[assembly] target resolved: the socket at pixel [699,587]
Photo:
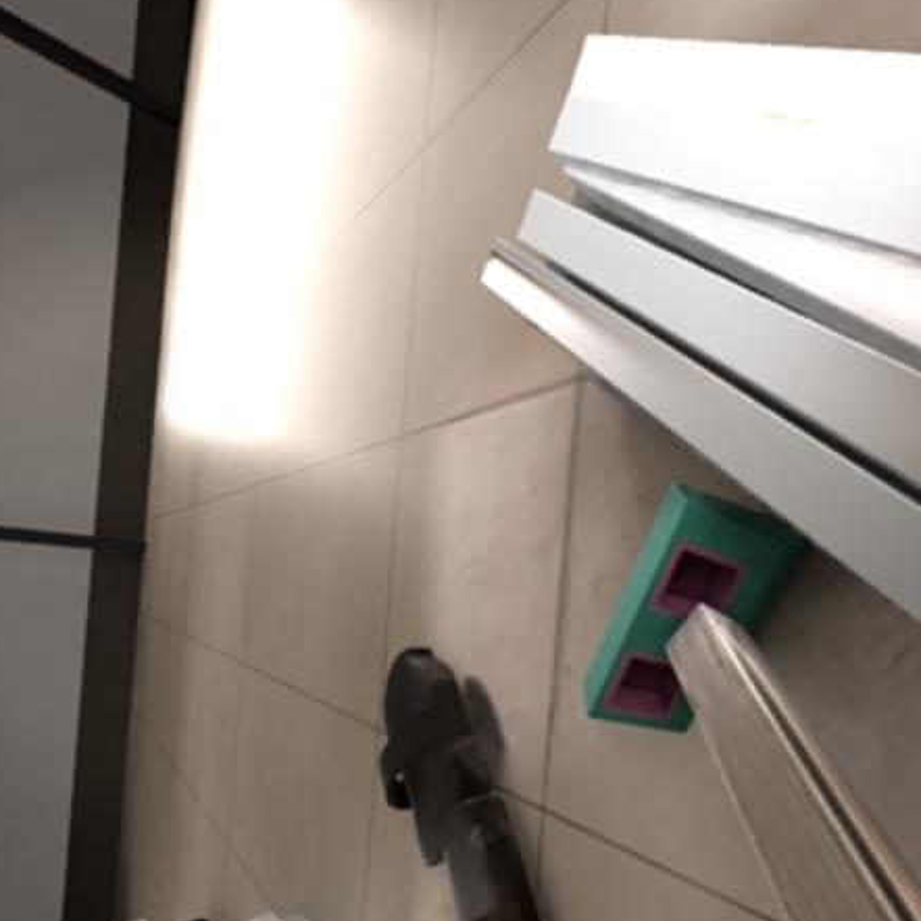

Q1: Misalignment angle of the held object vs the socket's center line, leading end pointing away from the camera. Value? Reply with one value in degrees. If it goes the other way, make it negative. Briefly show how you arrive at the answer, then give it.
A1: If it were straight, the held object would be seen about 34° from end-on
It's seen about 37° from end-on
Its rear end leans 37 - 34 = 3° away from the camera, so its leading end points towards the camera
Answer: -3
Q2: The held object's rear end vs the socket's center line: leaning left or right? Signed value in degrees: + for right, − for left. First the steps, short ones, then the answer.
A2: Leading end at (705, 637)
50 mm back along its center line: (754, 723)
If it were straight, that would be at (746, 721)
The difference has a component of 6.0 px right
At about 3.33 px/mm, that's 6.0 / 3.33 = 1.8 mm
Its rear end leans asin(1.8 / 50) = 2° that way, so its leading end points left
Answer: 2
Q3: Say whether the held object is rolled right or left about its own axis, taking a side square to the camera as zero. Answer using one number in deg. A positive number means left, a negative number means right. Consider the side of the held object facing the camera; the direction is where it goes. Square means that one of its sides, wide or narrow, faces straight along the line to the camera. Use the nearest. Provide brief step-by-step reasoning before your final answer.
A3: Across its leading end, its midline runs from (687, 659) to (723, 615)
Square to the camera, that would run from (679, 652) to (730, 623)
So it's rolled about 26° left
Answer: 26
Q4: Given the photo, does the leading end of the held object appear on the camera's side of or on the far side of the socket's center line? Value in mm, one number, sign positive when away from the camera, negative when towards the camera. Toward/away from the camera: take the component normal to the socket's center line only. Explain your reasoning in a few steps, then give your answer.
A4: Leading end at (705, 637), socket at (699, 587)
Gap along the axis ≈ 7.7 mm
Pushed straight in, it lands at (700, 627)
Its miss has a component of 36.7 px away from the camera
Scale that way ≈ 2.25 px/mm
Offset = 36.7 / 2.25 = 16.3 mm
Answer: 16.3
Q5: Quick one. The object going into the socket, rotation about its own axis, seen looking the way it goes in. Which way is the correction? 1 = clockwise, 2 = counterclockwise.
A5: 2
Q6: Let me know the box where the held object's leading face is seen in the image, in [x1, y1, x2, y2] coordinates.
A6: [664, 602, 744, 669]
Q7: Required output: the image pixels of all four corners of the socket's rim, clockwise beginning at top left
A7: (683, 548), (740, 570), (713, 621), (656, 604)
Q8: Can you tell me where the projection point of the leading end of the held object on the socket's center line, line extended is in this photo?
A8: (704, 596)
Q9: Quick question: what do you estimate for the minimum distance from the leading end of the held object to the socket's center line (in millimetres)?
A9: 17.6
